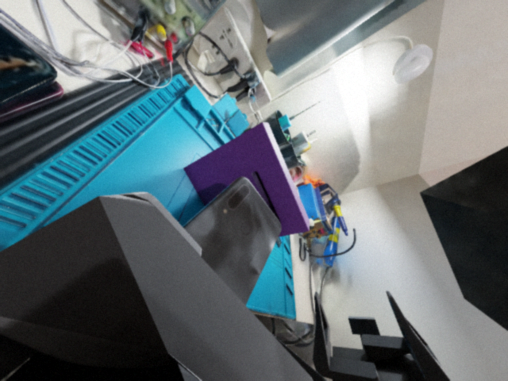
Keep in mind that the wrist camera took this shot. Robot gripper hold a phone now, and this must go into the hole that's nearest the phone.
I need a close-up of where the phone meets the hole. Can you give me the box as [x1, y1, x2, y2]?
[140, 100, 330, 290]
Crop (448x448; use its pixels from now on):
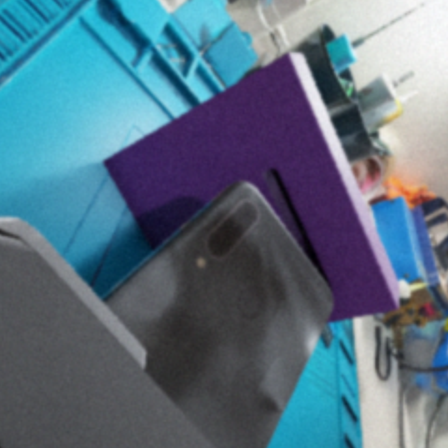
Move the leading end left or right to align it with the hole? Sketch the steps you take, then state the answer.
Leading end at (289, 240), hole at (298, 234)
Gap along the axis ≈ 23.6 mm
Pushed straight in, it lands at (302, 221)
Its miss has a component of 3.3 px right
Scale that way ≈ 1.86 px/mm
Offset = 3.3 / 1.86 = 1.8 mm
Final answer: Left
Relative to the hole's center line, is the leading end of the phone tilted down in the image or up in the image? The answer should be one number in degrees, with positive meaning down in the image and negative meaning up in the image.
-13
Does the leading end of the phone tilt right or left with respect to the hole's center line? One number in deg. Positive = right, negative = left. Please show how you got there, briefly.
Leading end at (289, 240)
50 mm back along its center line: (232, 319)
If it were straight, that would be at (249, 300)
The difference has a component of 21.0 px left
At about 2.63 px/mm, that's 21.0 / 2.63 = 8.0 mm
Its rear end leans asin(8.0 / 50) = 9° that way, so its leading end points right
Final answer: 9
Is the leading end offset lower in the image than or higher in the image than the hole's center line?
Higher
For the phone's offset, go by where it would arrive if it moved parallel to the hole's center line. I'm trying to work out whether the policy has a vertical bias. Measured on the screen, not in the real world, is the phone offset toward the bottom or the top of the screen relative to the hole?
Top
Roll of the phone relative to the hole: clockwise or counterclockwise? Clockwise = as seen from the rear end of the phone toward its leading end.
Counterclockwise
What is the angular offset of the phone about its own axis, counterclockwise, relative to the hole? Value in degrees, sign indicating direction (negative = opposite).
8
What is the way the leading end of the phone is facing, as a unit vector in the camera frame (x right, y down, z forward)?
[0.47, -0.54, 0.70]
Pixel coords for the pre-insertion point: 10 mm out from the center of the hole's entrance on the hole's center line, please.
(293, 242)
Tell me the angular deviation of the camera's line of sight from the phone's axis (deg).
47°
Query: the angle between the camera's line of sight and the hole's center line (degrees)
29°
